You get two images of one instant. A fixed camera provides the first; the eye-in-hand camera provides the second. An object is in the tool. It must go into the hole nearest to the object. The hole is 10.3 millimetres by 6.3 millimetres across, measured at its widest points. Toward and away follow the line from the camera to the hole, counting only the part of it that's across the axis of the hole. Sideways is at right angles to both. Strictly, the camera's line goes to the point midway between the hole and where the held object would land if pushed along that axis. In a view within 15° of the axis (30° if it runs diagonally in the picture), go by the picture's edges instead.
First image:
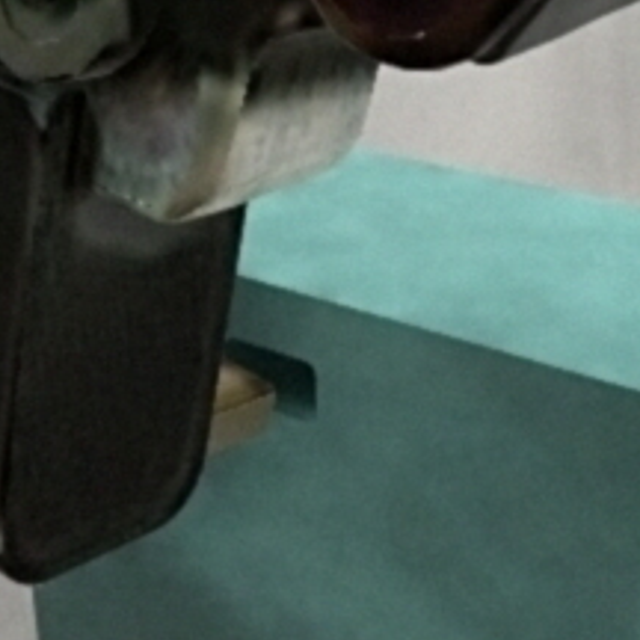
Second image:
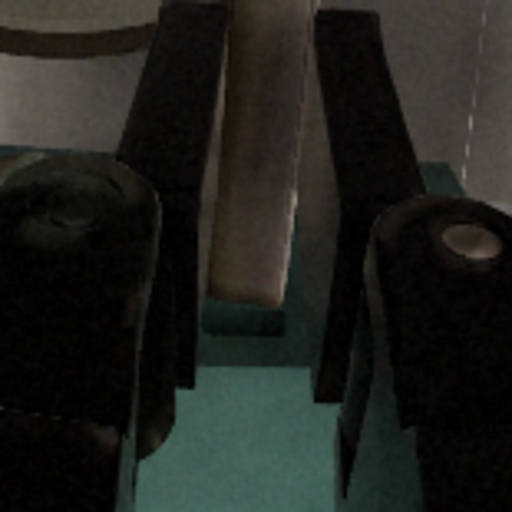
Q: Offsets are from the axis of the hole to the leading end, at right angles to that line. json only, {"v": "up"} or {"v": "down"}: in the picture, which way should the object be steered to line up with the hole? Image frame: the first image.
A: {"v": "down"}

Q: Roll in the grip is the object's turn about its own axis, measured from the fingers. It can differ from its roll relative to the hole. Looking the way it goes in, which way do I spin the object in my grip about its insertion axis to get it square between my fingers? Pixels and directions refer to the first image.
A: Counterclockwise

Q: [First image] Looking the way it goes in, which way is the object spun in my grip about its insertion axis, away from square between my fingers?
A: Clockwise

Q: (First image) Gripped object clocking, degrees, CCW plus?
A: -6°

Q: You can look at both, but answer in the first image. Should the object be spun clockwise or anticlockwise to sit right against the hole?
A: anticlockwise

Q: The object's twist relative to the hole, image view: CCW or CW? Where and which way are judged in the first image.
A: CW

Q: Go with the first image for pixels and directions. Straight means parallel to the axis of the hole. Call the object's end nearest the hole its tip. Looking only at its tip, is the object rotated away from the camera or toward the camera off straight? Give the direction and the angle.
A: Away from the camera, 7°

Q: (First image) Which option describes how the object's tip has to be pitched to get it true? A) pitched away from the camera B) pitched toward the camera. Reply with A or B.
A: B

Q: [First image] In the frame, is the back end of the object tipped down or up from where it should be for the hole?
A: up

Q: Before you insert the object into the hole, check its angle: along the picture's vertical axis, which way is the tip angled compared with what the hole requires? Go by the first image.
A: Down

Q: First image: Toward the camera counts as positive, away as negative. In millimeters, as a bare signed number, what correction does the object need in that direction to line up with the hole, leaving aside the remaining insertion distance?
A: -1.3
